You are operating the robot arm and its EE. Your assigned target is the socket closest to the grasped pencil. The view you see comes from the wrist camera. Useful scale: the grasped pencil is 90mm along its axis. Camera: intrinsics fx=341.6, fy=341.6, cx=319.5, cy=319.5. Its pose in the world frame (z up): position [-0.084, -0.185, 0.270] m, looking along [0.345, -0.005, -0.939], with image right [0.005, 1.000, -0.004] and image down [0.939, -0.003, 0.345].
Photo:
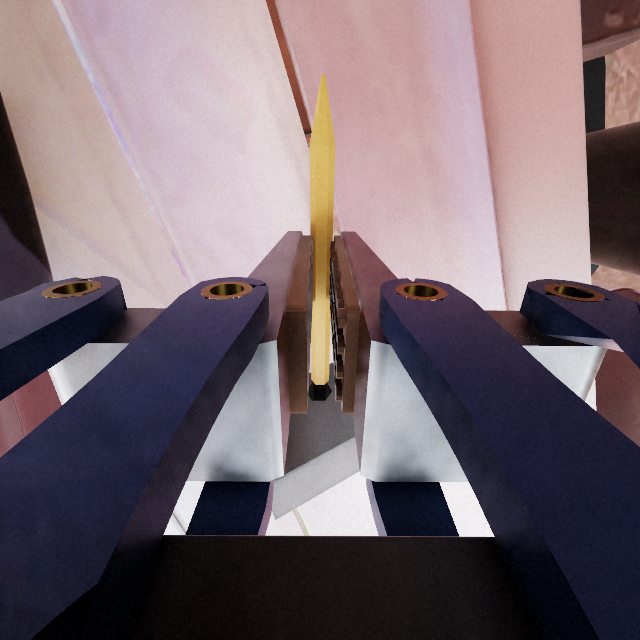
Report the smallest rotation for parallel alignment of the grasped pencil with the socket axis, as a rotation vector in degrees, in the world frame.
[0, 16, 1]
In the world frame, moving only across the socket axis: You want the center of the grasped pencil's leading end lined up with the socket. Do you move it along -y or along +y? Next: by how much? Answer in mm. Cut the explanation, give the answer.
0.4 mm -y
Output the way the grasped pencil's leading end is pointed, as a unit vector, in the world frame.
[0.98, -0.01, -0.18]
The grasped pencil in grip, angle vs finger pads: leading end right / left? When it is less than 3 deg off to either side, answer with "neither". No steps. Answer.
neither
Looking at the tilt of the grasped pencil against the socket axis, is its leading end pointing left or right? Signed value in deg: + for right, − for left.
-1
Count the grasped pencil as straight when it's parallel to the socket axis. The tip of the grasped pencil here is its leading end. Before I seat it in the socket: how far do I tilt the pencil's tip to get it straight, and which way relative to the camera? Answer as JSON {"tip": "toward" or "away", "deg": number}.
{"tip": "away", "deg": 16}
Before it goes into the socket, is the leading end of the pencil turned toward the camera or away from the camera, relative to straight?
toward
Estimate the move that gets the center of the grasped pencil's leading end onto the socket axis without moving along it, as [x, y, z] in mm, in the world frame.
[0.0, -0.4, 0.1]
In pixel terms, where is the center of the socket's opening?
(319,390)
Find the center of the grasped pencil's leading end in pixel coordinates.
(320,379)
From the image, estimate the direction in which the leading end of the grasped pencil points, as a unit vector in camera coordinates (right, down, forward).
[-0.01, 0.86, 0.51]
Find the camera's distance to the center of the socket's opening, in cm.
13.2 cm
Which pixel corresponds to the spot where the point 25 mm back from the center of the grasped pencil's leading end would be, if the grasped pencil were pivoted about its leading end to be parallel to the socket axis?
(319,334)
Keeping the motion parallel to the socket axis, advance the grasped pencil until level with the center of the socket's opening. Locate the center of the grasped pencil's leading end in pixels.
(320,390)
